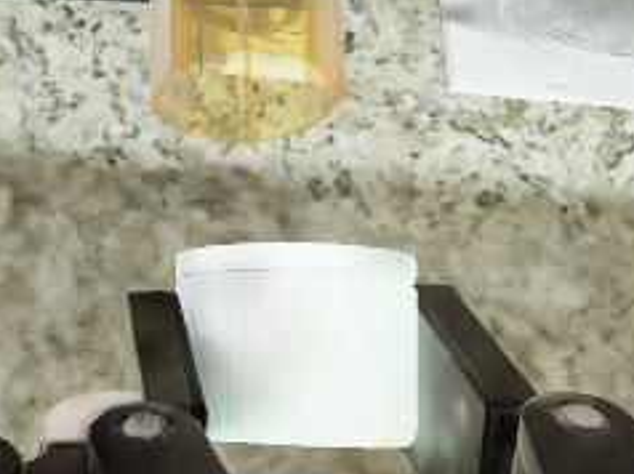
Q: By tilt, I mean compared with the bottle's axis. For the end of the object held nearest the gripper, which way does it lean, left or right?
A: left
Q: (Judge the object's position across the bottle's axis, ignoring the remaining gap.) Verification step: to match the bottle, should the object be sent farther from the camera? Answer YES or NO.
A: NO
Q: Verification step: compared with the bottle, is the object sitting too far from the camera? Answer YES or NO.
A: YES
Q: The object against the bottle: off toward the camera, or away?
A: away
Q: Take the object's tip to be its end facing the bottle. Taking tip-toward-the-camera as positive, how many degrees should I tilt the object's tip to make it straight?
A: -16 degrees
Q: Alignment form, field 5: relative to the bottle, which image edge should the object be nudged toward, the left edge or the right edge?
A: Left edge
